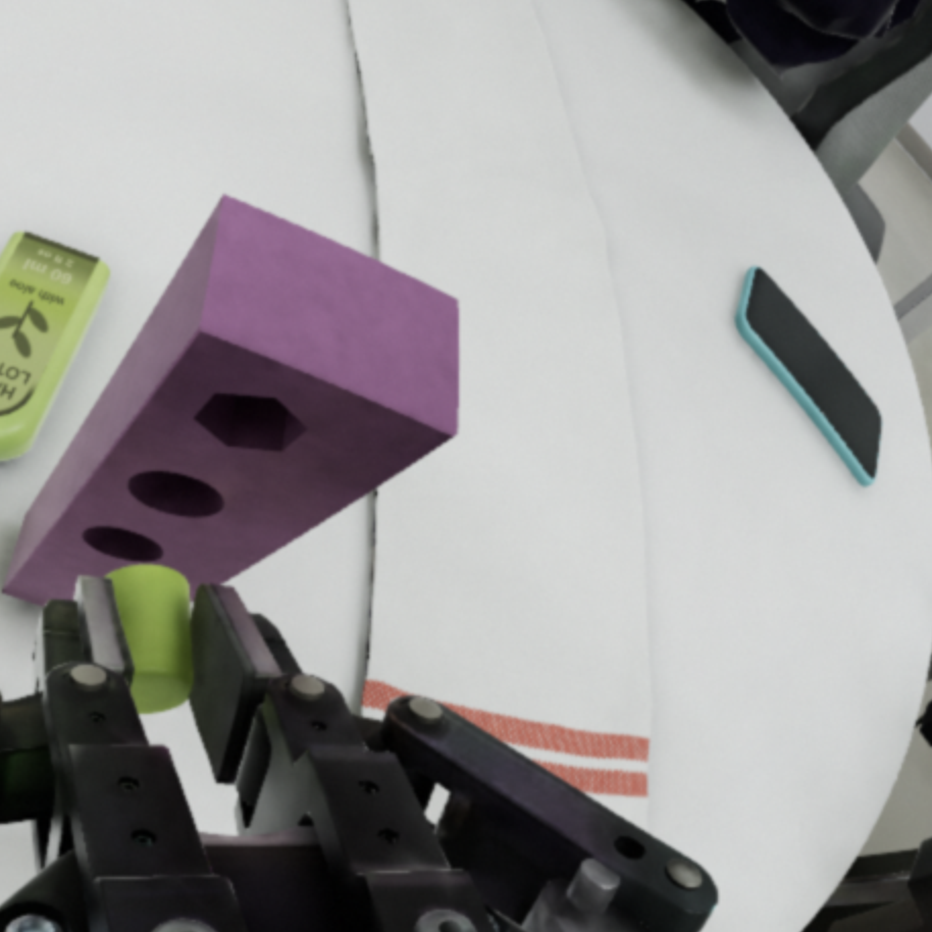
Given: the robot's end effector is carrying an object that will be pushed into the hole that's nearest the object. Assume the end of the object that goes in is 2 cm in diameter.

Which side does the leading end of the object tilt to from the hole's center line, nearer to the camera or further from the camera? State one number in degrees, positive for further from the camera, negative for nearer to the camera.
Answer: 15.2
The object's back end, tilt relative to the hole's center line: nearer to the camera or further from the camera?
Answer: nearer
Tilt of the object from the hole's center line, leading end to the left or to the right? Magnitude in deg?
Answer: 15.0° left
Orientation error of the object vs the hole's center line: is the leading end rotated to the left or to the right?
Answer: left
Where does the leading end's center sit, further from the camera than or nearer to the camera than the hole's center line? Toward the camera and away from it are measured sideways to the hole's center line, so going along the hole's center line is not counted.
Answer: further
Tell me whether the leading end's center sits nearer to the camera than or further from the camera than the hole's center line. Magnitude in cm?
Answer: 0.39 cm further
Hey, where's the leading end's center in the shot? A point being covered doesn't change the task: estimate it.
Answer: (141,589)
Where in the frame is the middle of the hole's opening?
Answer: (175,495)
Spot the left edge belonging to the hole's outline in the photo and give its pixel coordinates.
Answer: (127,484)
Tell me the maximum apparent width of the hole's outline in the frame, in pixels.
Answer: 99
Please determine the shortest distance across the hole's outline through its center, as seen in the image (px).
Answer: 41
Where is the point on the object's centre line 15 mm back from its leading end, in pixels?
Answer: (145,654)
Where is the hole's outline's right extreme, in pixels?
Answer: (223,506)
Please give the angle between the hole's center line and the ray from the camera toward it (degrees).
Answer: 65.3
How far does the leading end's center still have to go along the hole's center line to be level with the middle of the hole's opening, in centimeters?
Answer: 2.07 cm
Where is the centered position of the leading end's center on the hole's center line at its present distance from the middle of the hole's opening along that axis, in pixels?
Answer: (154,586)
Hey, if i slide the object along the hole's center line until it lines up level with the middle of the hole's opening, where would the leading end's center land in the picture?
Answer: (162,500)
